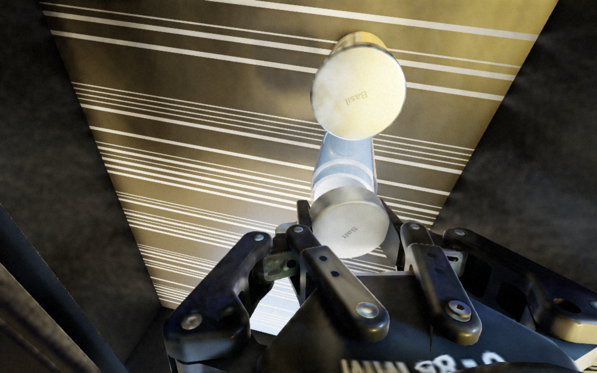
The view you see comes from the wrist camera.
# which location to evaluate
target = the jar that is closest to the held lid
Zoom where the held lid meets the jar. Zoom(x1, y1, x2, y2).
zoom(300, 130, 430, 260)
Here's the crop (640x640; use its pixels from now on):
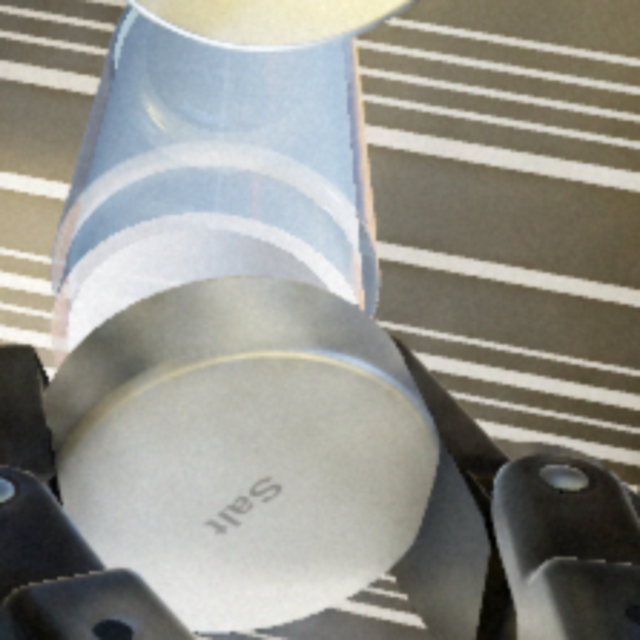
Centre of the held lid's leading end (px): (221, 425)
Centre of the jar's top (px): (209, 294)
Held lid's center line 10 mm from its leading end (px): (238, 485)
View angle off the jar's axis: 35°
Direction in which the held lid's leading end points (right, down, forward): [-0.04, -0.57, 0.82]
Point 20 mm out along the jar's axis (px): (201, 390)
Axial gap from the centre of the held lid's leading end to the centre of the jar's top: 22.7 mm
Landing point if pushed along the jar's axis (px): (228, 314)

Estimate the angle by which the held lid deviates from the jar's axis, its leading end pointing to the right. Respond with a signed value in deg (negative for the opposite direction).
-13

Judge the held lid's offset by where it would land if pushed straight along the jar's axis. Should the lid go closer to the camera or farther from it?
Closer

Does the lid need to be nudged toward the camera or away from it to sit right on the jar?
Toward it

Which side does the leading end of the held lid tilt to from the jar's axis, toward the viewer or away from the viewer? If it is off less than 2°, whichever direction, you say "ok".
ok
